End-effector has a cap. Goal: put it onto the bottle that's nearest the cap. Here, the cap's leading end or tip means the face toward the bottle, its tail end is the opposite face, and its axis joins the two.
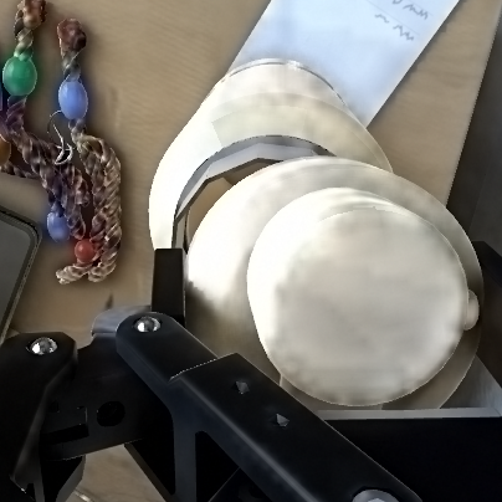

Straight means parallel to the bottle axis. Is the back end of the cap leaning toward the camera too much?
Yes
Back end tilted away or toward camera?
toward
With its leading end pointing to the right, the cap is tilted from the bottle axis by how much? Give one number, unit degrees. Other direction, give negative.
-7
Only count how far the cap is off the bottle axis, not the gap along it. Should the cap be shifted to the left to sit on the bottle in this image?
Yes
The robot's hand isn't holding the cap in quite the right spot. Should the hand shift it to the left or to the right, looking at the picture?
It should shift it to the left.
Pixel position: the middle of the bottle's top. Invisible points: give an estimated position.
(271, 260)
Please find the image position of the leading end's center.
(314, 288)
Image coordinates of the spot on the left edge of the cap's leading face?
(182, 303)
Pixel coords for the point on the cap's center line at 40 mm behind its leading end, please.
(351, 345)
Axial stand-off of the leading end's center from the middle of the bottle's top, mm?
23.8 mm
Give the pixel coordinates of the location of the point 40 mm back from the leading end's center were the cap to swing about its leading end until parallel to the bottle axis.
(327, 363)
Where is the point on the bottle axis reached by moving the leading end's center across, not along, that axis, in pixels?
(271, 291)
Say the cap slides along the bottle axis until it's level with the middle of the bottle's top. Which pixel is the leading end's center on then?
(309, 257)
